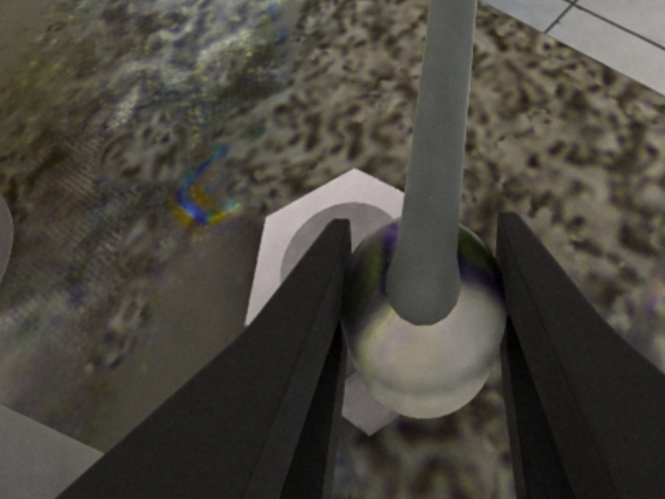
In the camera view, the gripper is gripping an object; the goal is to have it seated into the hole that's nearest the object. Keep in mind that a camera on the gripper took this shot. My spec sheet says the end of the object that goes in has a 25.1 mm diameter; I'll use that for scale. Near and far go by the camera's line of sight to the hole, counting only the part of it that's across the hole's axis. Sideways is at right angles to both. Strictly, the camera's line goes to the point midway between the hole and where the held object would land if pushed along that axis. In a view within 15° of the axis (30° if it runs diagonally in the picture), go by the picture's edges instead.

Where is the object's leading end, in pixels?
(422, 329)
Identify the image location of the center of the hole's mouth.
(344, 264)
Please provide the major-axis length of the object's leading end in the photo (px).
165
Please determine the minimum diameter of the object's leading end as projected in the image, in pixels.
148
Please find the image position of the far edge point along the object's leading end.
(389, 261)
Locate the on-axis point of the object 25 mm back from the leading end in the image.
(423, 281)
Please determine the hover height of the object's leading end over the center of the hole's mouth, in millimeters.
9
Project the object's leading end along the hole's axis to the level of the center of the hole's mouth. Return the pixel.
(429, 347)
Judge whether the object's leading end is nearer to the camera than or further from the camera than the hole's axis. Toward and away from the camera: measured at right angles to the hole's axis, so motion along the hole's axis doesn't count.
Nearer
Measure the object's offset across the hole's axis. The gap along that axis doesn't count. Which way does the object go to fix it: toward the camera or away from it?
Away from the camera, 22 mm.
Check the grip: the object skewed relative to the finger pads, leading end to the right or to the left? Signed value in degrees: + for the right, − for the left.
0.1
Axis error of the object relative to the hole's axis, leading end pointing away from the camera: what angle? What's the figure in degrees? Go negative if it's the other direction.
7.6
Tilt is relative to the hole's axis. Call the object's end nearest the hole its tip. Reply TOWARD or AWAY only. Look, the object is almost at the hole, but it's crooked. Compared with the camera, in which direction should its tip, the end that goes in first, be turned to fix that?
TOWARD
